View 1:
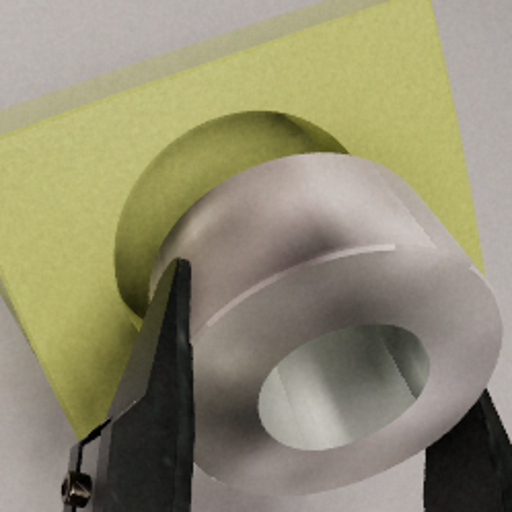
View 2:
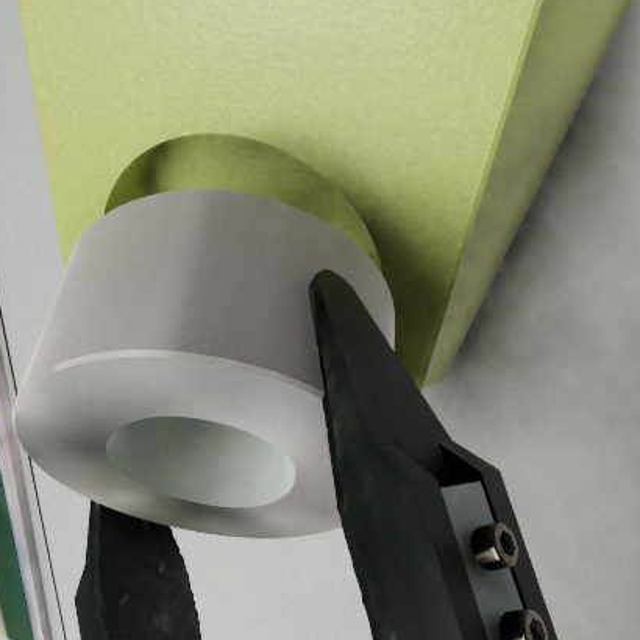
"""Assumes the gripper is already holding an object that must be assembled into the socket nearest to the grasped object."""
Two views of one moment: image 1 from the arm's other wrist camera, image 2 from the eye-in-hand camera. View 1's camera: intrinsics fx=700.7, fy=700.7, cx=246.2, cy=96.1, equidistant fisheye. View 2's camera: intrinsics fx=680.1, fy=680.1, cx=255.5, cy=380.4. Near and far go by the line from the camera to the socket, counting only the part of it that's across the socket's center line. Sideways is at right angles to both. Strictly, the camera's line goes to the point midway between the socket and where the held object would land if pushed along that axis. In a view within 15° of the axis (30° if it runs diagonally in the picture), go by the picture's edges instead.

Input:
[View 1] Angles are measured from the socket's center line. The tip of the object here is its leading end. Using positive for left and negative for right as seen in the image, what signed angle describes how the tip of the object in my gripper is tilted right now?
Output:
-8°

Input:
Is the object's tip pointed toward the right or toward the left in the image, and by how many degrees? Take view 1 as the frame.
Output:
Toward the right, 8°

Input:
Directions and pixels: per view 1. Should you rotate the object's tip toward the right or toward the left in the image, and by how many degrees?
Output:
Toward the left, 8°

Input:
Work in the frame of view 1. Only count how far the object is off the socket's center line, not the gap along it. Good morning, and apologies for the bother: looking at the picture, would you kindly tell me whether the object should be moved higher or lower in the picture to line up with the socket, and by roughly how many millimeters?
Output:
Higher, by 3.3 mm

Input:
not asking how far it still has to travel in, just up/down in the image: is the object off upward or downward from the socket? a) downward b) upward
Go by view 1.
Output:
a

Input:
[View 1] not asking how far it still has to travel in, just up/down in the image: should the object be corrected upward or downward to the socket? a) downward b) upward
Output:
b

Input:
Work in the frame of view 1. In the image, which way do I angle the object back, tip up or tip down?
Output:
Tip down

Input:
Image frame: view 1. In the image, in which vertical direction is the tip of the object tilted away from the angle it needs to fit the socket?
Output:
Up

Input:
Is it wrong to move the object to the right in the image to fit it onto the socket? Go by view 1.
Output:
Yes

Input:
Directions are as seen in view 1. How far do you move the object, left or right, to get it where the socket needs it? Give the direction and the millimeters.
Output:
4.2 mm left
